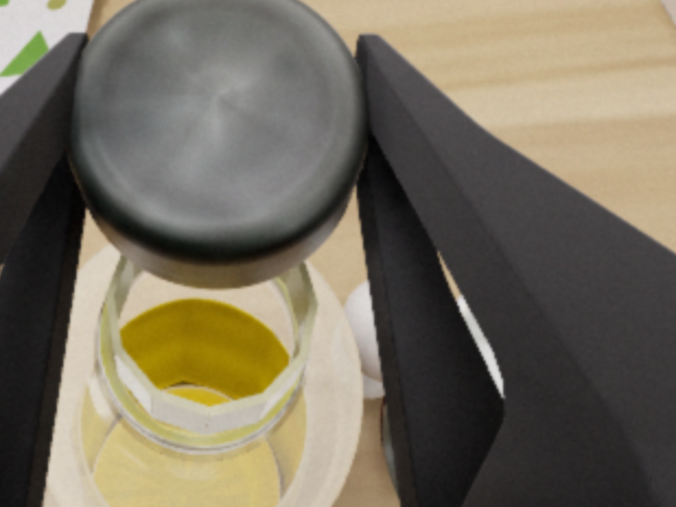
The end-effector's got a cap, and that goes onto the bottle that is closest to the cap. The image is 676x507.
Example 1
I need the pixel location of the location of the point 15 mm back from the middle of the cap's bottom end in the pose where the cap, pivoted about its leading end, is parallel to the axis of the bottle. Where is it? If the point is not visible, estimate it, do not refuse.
(223, 92)

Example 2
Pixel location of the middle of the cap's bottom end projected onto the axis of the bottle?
(221, 227)

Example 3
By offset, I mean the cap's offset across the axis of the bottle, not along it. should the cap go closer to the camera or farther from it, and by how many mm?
closer to the camera, 12.6 mm

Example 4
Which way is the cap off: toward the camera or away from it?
Away from the camera, 12.6 mm.

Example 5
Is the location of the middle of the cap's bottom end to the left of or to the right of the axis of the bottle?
Left

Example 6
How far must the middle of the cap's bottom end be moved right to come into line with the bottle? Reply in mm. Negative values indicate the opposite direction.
2.0

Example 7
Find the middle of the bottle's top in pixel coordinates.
(211, 299)

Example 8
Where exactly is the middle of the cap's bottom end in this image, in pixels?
(217, 147)

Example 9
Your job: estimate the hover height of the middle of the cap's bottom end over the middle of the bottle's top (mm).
29.3 mm

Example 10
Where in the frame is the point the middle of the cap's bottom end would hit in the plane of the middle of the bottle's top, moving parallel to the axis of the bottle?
(208, 228)

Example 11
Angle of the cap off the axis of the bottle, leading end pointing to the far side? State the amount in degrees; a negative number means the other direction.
8
